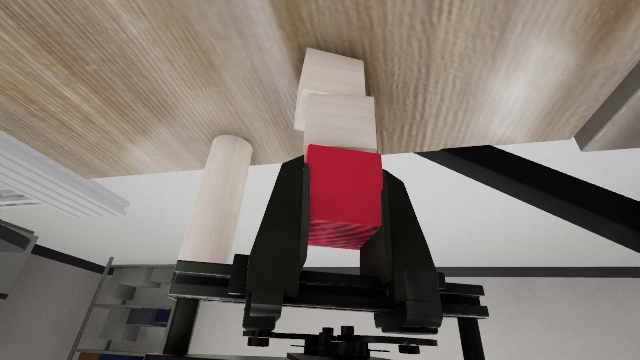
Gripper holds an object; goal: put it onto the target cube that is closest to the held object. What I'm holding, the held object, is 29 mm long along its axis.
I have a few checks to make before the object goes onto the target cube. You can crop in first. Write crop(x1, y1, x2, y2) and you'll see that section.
crop(260, 70, 430, 240)
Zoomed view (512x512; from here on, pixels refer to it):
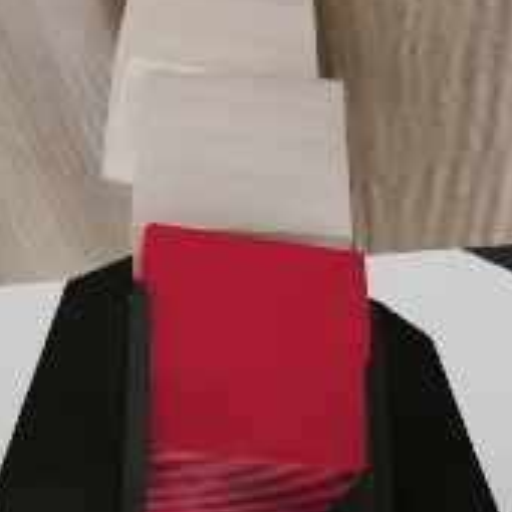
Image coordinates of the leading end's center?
[232, 296]
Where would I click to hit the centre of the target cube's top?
[233, 292]
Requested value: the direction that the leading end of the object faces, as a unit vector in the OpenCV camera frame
[0.04, -0.87, 0.49]
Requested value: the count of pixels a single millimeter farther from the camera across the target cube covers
3.8
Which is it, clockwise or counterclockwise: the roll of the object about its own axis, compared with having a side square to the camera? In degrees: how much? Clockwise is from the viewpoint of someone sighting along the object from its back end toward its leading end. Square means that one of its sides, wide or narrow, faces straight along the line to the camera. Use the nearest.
Clockwise, 13.0°
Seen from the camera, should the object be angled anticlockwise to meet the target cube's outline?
Yes
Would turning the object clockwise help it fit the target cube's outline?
No.
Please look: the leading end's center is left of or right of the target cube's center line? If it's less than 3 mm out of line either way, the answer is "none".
none
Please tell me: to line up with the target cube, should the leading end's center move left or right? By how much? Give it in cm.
0.0 cm
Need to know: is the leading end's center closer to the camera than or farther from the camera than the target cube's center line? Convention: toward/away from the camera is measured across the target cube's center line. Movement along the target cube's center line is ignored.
Closer
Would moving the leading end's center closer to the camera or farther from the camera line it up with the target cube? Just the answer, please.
Farther
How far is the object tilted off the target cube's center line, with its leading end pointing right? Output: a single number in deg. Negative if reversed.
-0.6
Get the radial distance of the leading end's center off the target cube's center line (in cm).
0.6 cm
